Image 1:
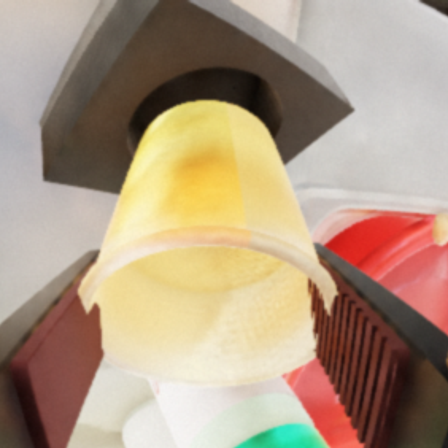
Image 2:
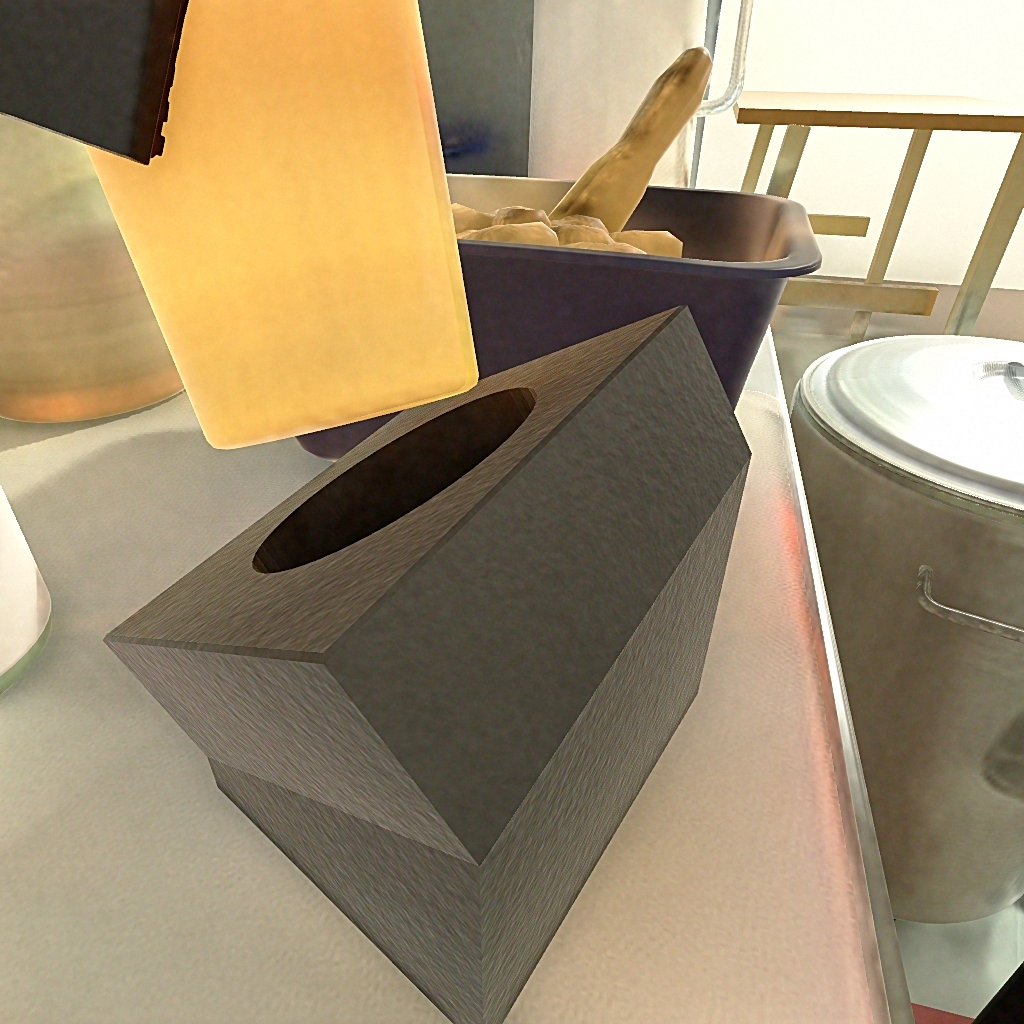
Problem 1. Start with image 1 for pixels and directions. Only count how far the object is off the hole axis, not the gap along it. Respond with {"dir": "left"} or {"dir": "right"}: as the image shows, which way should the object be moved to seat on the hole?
{"dir": "right"}
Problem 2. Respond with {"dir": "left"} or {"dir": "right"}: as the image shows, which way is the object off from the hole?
{"dir": "left"}
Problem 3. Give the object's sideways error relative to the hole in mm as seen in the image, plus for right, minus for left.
-3 mm
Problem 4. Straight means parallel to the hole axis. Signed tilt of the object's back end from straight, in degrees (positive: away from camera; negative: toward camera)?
-17°
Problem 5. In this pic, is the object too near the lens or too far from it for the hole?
Too far
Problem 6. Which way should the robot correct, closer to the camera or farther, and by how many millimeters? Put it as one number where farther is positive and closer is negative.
-2 mm
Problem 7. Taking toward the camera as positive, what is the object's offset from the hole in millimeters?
-2 mm
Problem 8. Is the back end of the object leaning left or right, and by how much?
Left, 10°
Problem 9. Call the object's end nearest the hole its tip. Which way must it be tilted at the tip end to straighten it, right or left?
left
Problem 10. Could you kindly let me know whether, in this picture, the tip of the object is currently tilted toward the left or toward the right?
The tip is tilted toward the right.
